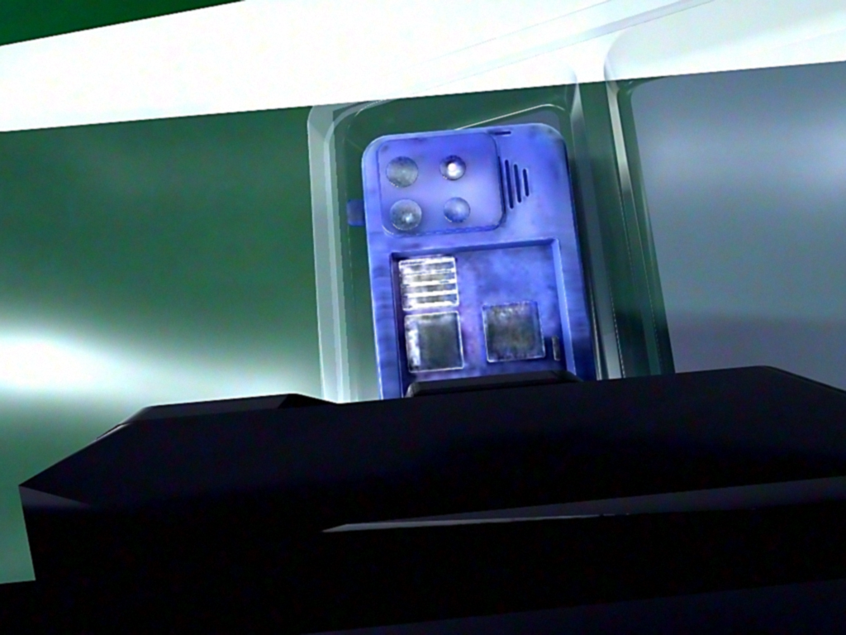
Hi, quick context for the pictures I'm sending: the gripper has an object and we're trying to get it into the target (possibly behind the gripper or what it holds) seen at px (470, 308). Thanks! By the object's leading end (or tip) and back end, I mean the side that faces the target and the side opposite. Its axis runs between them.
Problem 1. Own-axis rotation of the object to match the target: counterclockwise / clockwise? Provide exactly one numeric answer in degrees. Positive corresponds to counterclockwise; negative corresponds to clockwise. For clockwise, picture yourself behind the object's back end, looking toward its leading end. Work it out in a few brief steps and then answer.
Across its leading end, its midline runs from (449, 151) to (496, 625)
Matched to the target, that would run from (448, 151) to (498, 625)
So it's rolled about 0°
=> 0

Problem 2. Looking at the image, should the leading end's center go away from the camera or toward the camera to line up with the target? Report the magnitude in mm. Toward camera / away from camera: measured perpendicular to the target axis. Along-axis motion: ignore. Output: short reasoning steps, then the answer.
Leading end at (471, 374), target at (470, 308)
Gap along the axis ≈ 18.7 mm
Pushed straight in, it lands at (488, 375)
Its miss has a component of 35.3 px toward the camera
Scale that way ≈ 3.12 px/mm
Offset = 35.3 / 3.12 = 11.3 mm
=> Away, 11.3 mm

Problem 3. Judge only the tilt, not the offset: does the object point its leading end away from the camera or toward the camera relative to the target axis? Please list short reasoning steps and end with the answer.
Leading end at (471, 374)
10 mm back along its center line: (475, 373)
If it were straight, that would be at (461, 373)
The difference has a component of 13.1 px toward the camera
At about 3.82 px/mm, that's 13.1 / 3.82 = 3.4 mm
Its back end leans asin(3.4 / 10) = 20° that way, so its leading end points away from the camera
=> Away

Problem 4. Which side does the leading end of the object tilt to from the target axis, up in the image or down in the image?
Down
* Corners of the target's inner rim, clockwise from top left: (340, 114), (572, 40), (653, 581), (371, 571)
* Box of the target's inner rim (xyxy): [340, 40, 653, 581]
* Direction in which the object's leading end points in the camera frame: [0.00, 0.13, 0.99]
